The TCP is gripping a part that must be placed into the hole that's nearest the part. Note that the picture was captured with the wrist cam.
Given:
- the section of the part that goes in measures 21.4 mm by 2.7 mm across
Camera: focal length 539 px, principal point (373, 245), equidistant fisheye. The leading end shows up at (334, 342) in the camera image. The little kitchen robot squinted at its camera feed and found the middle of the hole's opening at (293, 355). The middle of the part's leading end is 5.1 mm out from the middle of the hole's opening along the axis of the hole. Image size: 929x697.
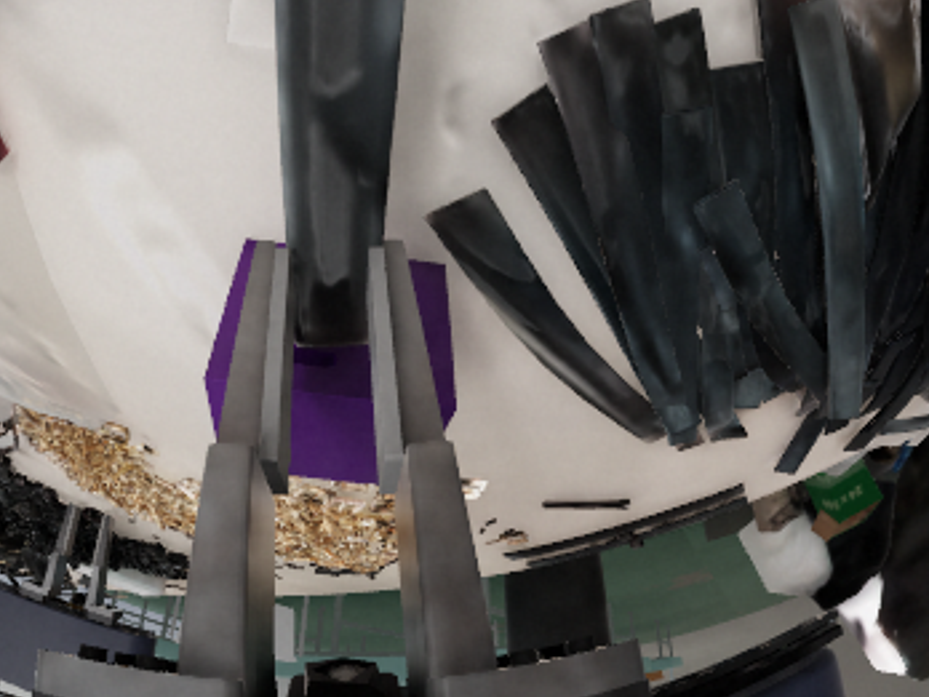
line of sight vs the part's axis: 37 degrees
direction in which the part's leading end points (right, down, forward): [-0.06, 0.73, 0.68]
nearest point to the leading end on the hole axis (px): (294, 344)
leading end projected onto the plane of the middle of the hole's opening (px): (332, 353)
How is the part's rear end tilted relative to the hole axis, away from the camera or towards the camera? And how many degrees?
1 degree towards
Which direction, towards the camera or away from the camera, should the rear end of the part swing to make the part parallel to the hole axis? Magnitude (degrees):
1 degree away
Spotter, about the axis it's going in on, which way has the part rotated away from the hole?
Counterclockwise
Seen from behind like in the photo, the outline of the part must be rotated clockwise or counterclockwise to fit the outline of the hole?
clockwise
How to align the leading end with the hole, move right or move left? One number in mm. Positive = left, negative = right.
10.5
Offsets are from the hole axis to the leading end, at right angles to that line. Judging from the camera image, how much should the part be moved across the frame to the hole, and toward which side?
10.5 mm toward the left
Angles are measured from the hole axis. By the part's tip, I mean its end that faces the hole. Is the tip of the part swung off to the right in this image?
Yes.
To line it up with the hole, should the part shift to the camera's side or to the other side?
the camera's side
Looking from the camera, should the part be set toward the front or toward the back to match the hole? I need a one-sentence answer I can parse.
It should be set toward the front.
